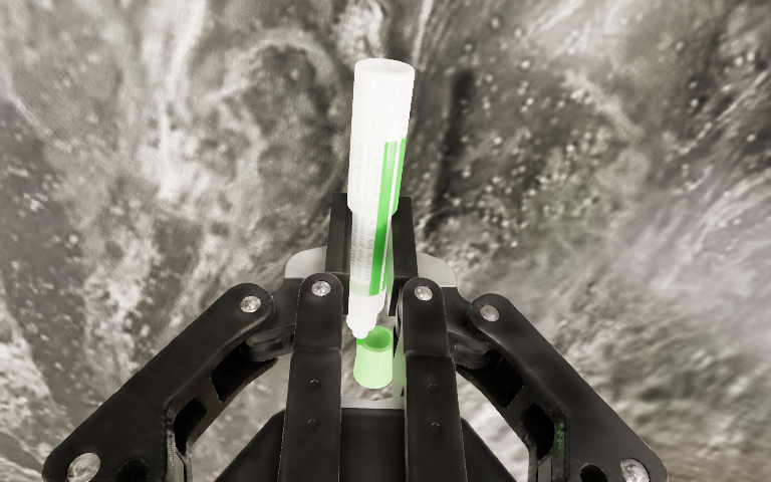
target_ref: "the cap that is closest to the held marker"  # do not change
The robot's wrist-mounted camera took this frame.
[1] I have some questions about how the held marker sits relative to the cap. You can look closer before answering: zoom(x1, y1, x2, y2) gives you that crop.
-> zoom(310, 260, 430, 380)
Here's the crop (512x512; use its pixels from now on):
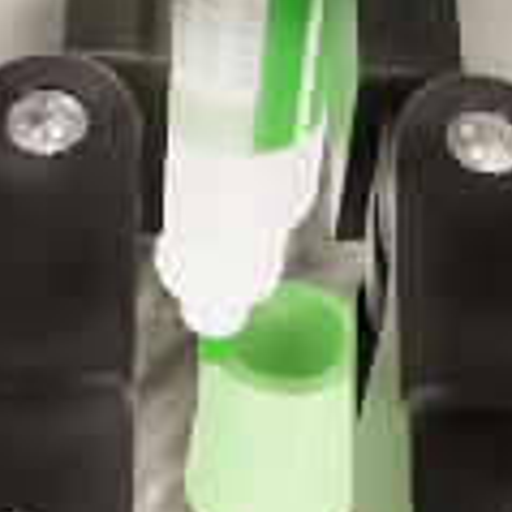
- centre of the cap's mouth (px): (286, 334)
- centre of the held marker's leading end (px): (211, 353)
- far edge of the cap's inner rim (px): (289, 292)
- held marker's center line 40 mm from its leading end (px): (240, 51)
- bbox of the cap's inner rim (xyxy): [225, 292, 347, 379]
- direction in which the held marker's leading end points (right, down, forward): [-0.10, 0.80, 0.59]
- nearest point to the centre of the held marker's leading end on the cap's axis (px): (287, 324)
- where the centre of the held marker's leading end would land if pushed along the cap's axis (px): (210, 364)

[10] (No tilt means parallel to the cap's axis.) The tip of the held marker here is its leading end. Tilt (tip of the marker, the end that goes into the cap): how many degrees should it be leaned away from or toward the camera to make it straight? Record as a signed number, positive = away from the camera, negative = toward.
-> -5°

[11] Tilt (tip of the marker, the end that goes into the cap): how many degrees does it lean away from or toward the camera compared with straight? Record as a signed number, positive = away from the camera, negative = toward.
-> 5°

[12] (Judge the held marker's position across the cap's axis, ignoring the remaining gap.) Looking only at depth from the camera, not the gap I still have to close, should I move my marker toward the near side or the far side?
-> Toward the far side.

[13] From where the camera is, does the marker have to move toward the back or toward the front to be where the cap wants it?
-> back
